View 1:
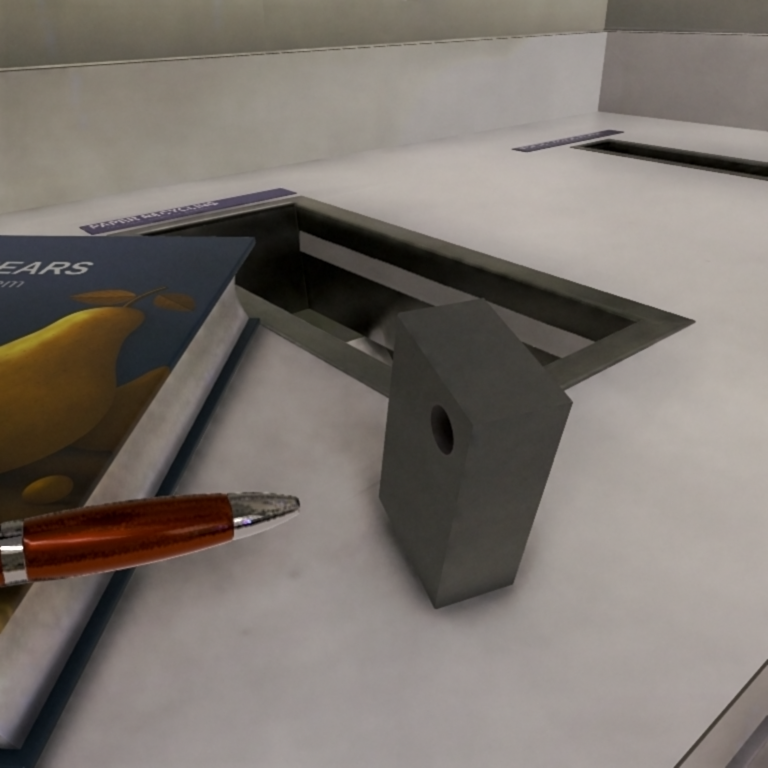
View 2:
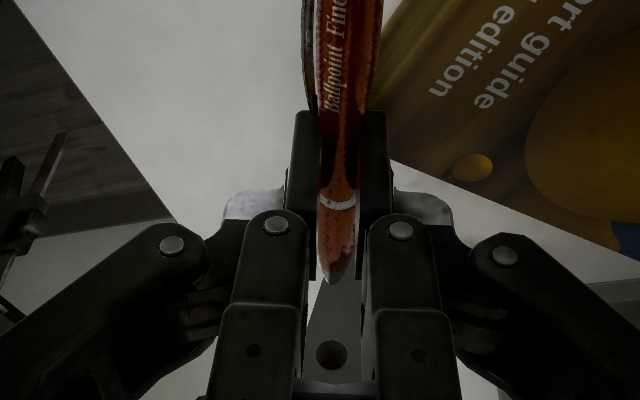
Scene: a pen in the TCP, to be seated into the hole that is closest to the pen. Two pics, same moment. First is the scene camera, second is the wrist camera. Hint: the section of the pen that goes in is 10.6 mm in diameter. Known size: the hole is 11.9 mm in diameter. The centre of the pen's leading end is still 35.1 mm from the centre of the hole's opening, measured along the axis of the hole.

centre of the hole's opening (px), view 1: (441, 429)
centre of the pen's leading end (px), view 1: (298, 505)
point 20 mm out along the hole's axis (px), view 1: (360, 448)
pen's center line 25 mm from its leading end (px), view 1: (180, 524)
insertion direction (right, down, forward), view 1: [0.93, -0.19, 0.33]
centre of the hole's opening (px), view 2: (331, 354)
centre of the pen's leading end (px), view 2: (332, 280)
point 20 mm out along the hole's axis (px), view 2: (334, 328)
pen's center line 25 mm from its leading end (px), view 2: (335, 243)
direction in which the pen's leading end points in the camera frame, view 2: [-0.02, 0.55, 0.83]
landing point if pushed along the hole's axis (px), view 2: (328, 330)
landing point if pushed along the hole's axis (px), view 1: (443, 468)
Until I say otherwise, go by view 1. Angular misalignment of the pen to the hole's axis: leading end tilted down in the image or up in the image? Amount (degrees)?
5° down
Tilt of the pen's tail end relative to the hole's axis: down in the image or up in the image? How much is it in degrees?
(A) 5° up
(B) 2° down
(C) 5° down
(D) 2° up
A
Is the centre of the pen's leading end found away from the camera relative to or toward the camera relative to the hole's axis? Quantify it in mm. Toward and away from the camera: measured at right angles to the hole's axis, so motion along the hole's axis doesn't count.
5 mm away
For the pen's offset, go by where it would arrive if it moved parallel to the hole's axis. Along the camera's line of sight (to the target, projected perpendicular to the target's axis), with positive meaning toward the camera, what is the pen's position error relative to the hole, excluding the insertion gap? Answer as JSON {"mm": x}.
{"mm": -5}
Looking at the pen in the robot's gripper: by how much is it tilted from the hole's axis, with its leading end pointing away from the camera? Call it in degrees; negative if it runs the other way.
4
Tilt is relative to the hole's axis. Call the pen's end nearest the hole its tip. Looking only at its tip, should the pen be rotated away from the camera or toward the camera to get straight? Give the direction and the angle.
Toward the camera, 4°
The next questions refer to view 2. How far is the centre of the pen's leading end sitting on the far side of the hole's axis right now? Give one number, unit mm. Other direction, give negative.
10
